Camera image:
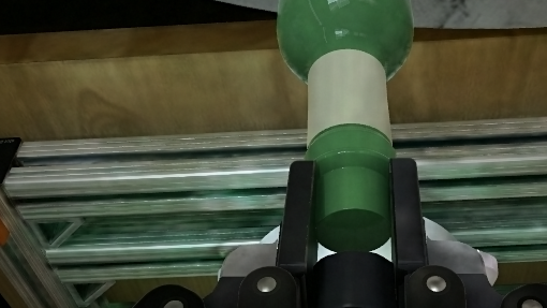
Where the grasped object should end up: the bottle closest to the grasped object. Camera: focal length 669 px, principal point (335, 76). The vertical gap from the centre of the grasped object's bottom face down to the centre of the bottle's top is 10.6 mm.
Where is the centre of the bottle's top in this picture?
(353, 232)
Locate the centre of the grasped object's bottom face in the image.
(354, 276)
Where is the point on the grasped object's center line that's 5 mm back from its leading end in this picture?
(354, 294)
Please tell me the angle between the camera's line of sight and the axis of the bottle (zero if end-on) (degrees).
55°
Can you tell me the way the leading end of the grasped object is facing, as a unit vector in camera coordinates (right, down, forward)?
[0.01, -0.64, 0.77]
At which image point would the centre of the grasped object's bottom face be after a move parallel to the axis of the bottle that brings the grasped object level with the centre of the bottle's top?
(352, 239)
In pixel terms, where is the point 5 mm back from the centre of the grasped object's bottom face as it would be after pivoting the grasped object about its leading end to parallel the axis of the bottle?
(355, 294)
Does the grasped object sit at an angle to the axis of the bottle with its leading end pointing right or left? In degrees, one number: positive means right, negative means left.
+1
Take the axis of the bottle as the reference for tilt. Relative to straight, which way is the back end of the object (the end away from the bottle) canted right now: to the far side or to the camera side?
Camera side
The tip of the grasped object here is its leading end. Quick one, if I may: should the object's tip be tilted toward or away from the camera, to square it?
Toward
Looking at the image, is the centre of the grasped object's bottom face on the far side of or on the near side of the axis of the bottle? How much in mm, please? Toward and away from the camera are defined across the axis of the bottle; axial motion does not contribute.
Far side, 3.1 mm
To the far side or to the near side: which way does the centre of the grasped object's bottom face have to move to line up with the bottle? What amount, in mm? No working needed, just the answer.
Near side, 3.1 mm
